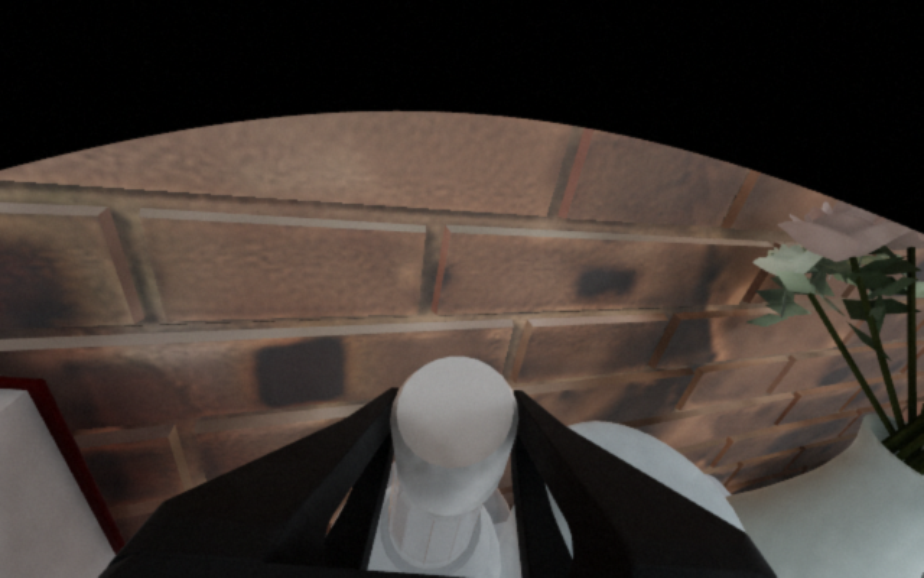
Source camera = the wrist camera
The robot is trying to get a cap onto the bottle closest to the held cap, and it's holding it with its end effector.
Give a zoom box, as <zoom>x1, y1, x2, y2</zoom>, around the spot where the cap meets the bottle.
<zoom>320, 350, 540, 570</zoom>
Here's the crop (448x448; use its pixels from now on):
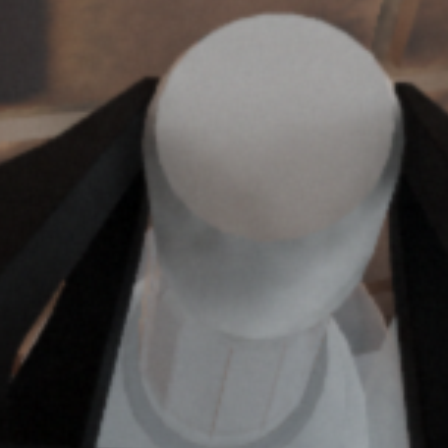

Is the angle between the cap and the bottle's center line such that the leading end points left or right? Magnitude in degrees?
Right, 4°

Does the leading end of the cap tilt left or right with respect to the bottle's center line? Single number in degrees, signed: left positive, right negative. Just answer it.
-4

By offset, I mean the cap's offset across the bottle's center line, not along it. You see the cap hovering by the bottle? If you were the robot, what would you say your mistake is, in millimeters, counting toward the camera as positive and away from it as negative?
-2.6 mm

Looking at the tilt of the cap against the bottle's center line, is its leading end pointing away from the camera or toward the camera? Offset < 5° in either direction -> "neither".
Away

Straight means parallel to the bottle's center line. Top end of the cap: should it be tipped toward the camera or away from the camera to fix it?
away

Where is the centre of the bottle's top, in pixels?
[247, 251]

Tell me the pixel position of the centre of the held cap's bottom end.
[267, 208]

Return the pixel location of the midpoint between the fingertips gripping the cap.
[275, 115]

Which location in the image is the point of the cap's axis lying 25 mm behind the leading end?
[273, 131]

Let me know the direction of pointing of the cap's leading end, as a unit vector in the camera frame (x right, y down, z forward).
[-0.06, 0.72, 0.69]

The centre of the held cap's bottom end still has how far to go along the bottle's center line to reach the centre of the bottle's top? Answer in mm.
8.1 mm

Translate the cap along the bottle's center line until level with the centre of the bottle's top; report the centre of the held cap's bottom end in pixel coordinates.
[259, 239]

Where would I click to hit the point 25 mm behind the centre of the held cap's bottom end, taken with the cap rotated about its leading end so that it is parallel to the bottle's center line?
[293, 97]

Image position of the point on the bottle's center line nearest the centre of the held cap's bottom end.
[254, 220]
